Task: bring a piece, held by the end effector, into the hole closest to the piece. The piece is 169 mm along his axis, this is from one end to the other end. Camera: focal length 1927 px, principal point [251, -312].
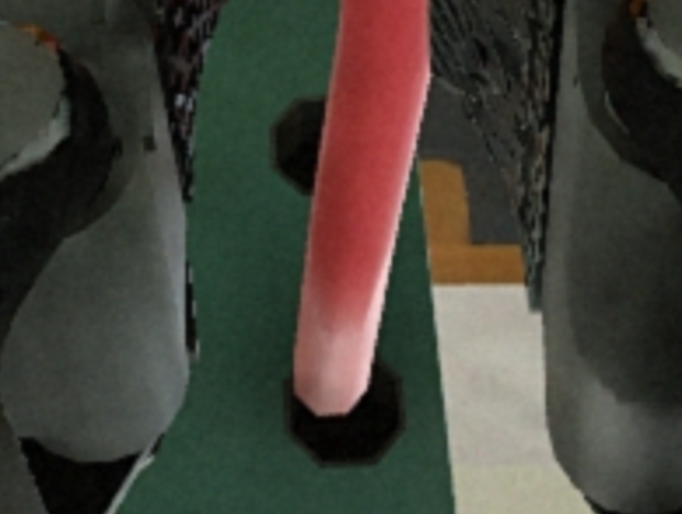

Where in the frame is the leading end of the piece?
[330, 377]
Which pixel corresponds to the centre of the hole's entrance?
[344, 405]
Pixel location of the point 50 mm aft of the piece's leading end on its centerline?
[330, 172]
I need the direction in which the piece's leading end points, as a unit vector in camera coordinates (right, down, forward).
[0.03, 0.67, 0.74]
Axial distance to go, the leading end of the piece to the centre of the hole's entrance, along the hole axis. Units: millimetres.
8 mm
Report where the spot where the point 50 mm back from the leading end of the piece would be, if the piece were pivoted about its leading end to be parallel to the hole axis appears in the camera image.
[322, 172]
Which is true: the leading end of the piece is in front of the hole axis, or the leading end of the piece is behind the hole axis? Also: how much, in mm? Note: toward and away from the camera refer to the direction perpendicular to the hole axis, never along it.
0 mm
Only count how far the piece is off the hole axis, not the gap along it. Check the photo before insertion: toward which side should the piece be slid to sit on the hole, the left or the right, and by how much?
The right, 2 mm
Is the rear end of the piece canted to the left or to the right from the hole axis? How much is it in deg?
Right, 1 degree
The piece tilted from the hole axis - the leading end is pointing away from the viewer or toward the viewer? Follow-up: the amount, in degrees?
0 degrees
